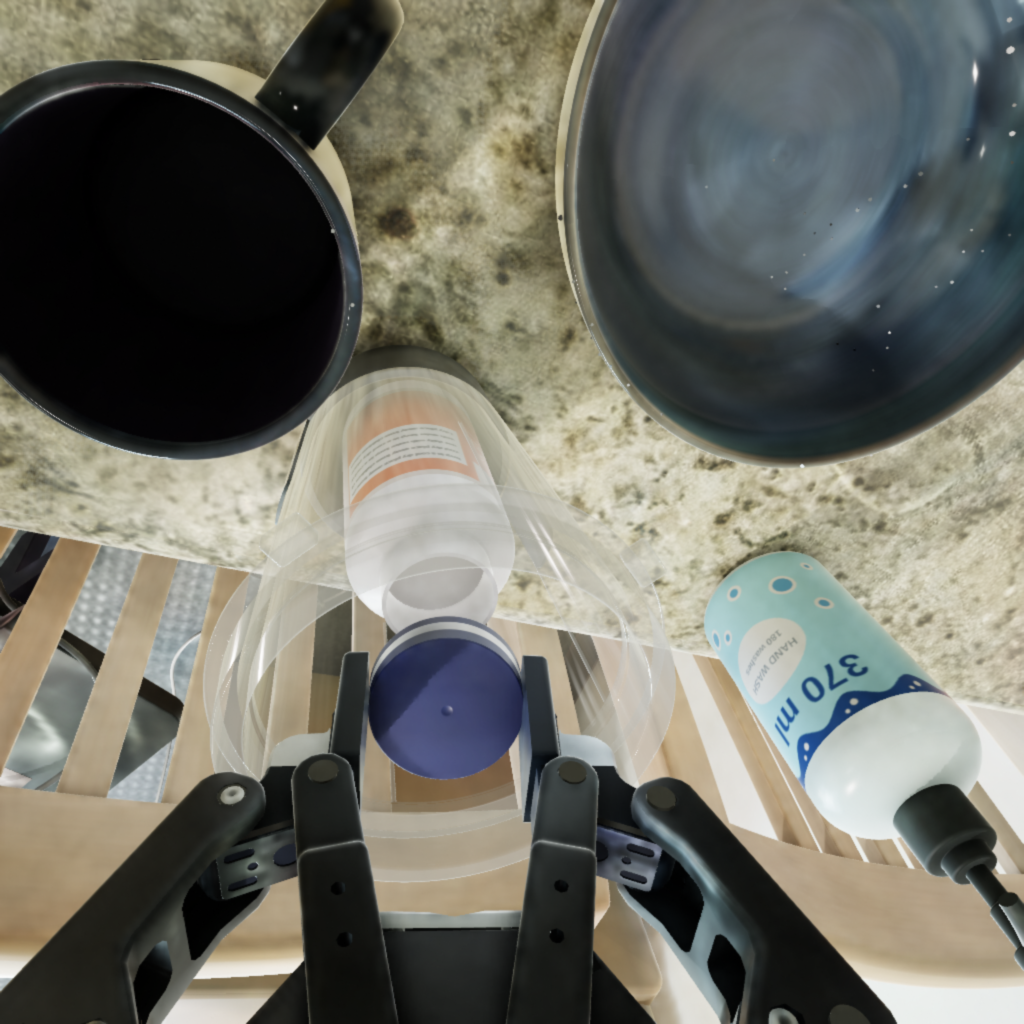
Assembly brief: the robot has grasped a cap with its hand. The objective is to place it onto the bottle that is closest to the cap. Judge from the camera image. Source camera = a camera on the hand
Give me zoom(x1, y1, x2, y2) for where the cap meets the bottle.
zoom(310, 450, 630, 770)
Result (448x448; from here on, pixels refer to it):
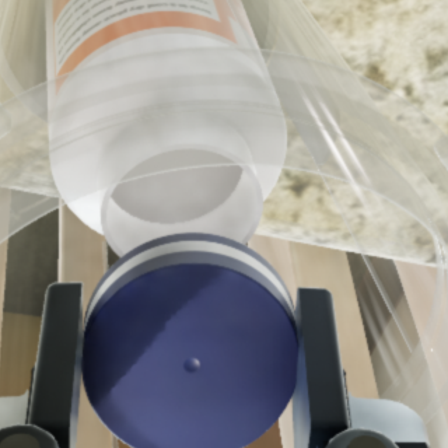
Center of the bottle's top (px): [183, 211]
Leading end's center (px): [190, 330]
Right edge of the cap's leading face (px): [295, 311]
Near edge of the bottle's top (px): [170, 144]
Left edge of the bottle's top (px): [101, 228]
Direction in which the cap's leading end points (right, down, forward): [-0.10, -0.23, 0.97]
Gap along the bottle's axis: 14.9 mm
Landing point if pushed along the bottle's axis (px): [181, 279]

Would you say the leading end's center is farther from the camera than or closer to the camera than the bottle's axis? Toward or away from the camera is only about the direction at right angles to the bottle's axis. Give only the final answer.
Farther

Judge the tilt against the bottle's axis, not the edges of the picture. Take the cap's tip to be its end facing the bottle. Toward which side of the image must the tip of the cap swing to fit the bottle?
Left

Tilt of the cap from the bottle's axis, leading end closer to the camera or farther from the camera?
Farther

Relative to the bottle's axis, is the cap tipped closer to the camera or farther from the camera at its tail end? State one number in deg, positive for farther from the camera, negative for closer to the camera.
-18
